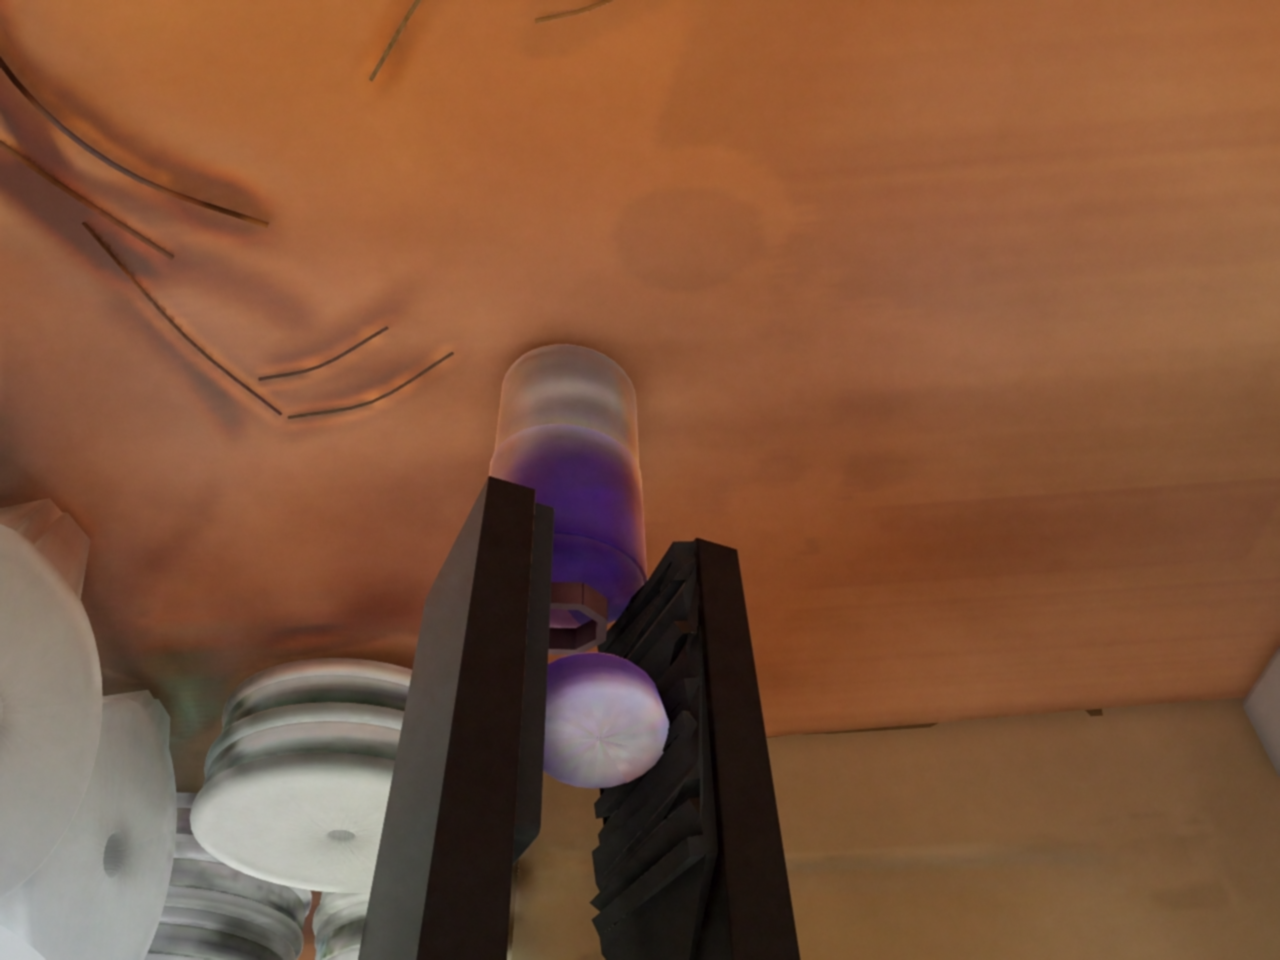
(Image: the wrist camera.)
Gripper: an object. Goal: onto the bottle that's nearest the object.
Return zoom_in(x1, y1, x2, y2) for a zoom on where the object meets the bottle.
zoom_in(450, 380, 910, 840)
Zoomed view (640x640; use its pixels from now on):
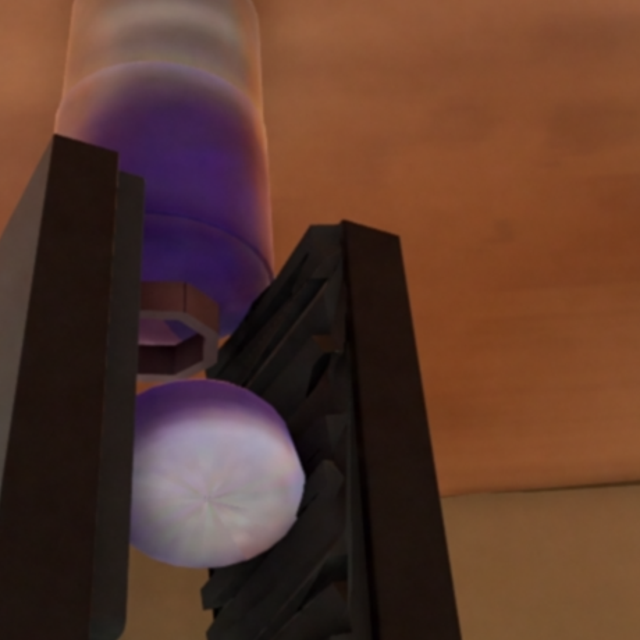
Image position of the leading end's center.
(194, 448)
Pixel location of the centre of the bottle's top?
(156, 347)
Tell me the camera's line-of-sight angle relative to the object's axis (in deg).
38
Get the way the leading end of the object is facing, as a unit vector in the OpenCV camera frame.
[-0.18, -0.42, 0.89]
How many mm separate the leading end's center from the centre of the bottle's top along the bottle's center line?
18 mm
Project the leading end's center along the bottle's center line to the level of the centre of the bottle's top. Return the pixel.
(195, 289)
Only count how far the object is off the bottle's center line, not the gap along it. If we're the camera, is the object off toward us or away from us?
toward us
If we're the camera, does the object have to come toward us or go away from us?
away from us
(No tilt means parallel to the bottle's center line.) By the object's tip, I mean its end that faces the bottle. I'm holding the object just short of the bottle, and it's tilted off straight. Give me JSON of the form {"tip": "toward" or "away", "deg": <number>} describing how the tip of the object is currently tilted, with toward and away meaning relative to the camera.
{"tip": "away", "deg": 21}
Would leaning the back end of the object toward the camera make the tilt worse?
Yes
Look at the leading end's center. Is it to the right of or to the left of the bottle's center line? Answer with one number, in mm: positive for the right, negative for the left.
4
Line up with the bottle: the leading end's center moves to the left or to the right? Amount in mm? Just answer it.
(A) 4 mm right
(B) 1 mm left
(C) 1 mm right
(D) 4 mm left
D
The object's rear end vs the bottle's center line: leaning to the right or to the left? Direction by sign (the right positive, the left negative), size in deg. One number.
8
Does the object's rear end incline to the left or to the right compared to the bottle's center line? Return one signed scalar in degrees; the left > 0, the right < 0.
-8
